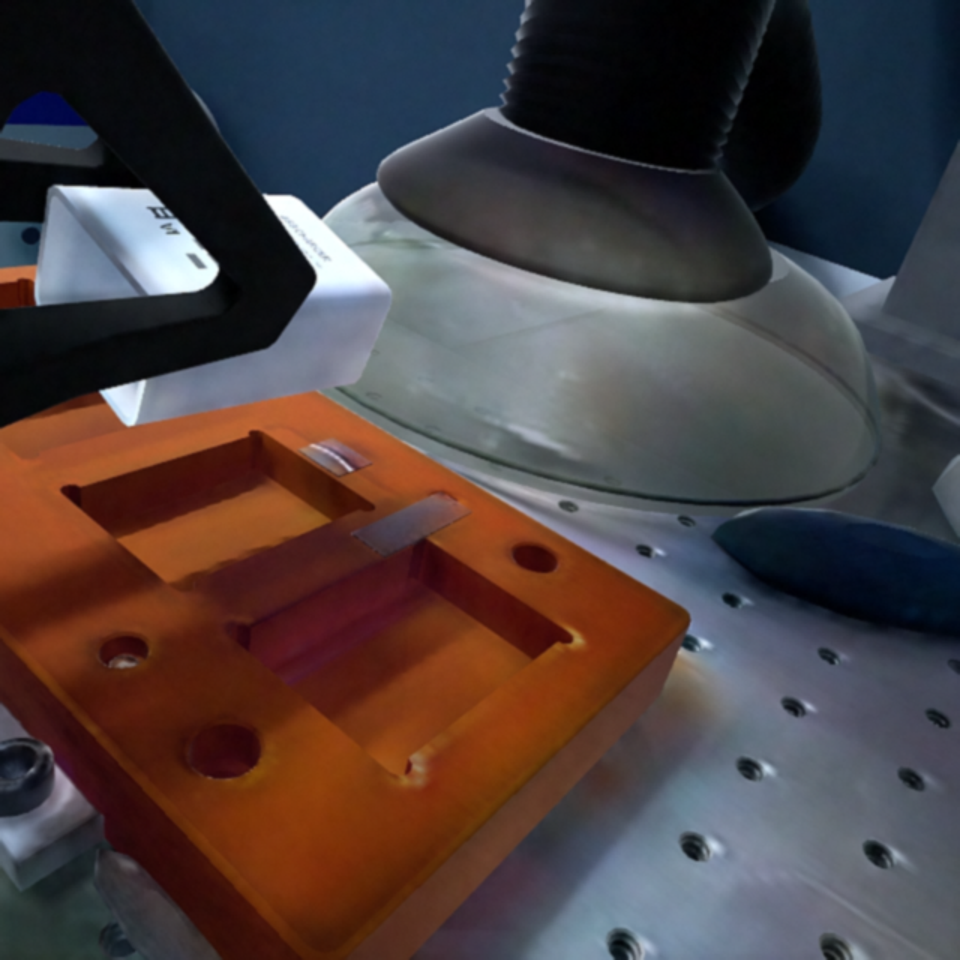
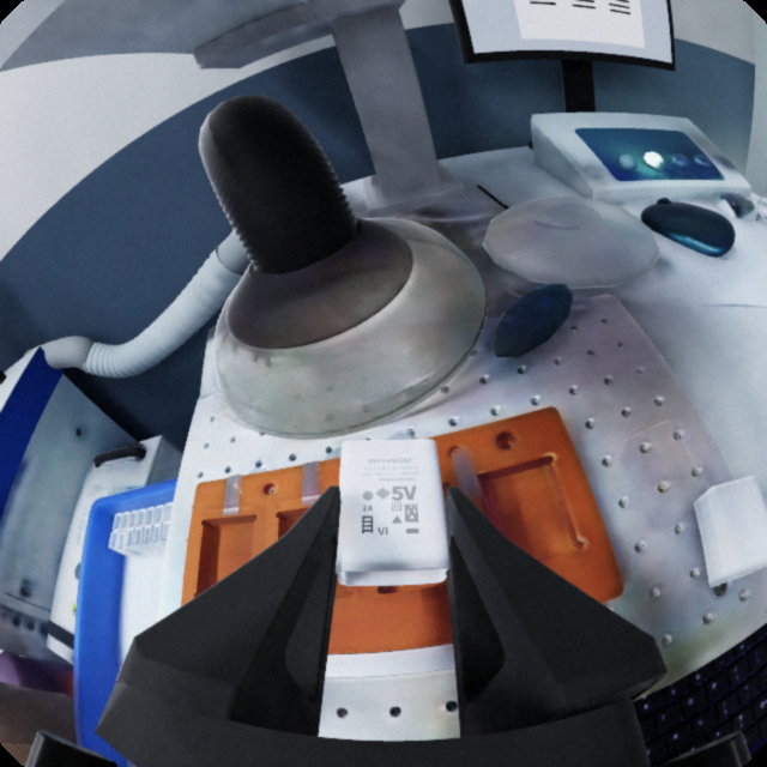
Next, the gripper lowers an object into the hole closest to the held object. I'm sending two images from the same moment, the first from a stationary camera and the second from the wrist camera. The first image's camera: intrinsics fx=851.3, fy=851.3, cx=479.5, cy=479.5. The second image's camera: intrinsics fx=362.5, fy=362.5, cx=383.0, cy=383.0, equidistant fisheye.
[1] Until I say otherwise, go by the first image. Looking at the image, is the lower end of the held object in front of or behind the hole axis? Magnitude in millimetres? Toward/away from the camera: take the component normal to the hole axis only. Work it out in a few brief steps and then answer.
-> The first image: lower end at (206, 349), hole at (225, 498)
The second image: lower end at (390, 524), hole at (415, 537)
Let g be the gap along the axis, d the offset away from the first image's camera, and s the offset to the right in the first image
s ≈ -4.8 mm
In the first image it looks 26.3 mm out along the axis: 0.84 g + 0.55 d + 0.01 s = 26.3
In the second image it looks 9.0 mm out along the axis: 0.32 g + 0.84 d + 0.44 s = 9.0
Solving: g = 30.3 mm, d = 1.7 mm
So: Behind, 1.7 mm
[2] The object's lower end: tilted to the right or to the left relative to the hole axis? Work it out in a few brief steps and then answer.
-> Lower end at (206, 349)
10 mm back along its center line: (219, 303)
If it were straight, that would be at (209, 296)
The difference has a component of 10.4 px to the right
At about 6.1 px/mm, that's 10.4 / 6.1 = 1.7 mm
Its top leans asin(1.7 / 10) = 10° that way, so its lower end points to the left
So: Left
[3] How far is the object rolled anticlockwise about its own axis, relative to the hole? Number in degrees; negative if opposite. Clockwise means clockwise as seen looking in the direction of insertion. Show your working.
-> Across its lower end, its midline runs from (80, 366) to (308, 336)
Matched to the hole, that would run from (85, 372) to (304, 331)
So it's rolled about 4° clockwise
So: -4
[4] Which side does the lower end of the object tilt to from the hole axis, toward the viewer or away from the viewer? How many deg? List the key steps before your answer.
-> If it were straight, the object would be seen about 66° from end-on
It's seen about 55° from end-on
Its top leans 66 - 55 = 11° toward the viewer, so its lower end points away from the viewer
So: Away, 11 degrees
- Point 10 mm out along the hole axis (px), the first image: (228, 454)
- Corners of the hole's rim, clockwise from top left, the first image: (54, 488), (259, 428), (379, 507), (179, 594)
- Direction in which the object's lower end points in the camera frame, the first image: [-0.40, 0.71, 0.58]
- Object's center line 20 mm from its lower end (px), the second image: (391, 502)
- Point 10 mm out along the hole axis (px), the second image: (411, 530)
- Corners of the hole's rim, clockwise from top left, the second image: (369, 497), (449, 480), (468, 580), (377, 595)
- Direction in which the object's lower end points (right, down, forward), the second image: [0.00, 0.68, 0.74]
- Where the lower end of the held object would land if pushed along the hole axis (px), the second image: (406, 544)
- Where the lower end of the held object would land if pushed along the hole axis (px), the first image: (199, 492)
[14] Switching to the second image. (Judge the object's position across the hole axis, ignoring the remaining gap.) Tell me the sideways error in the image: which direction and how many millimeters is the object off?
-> Left, 4.1 mm
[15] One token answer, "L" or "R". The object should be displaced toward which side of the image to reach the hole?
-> R
